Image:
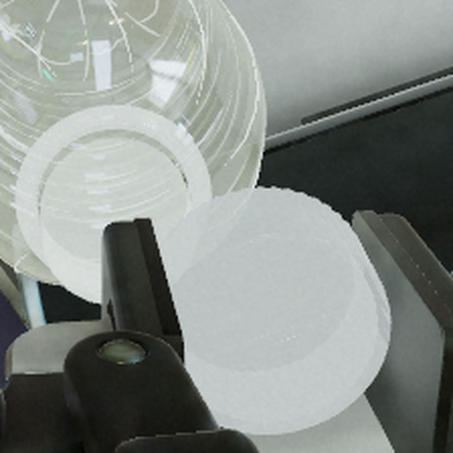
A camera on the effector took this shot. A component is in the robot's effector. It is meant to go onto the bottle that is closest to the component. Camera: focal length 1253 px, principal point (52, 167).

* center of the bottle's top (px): (120, 236)
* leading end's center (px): (256, 287)
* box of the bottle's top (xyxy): [41, 163, 198, 306]
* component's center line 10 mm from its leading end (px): (270, 325)
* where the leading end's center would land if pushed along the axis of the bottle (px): (225, 208)

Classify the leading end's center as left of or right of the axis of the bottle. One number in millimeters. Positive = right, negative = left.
16.6

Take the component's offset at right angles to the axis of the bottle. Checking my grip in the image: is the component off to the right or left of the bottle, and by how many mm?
Right, 16.6 mm

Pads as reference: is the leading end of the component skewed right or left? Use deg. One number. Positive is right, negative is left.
0
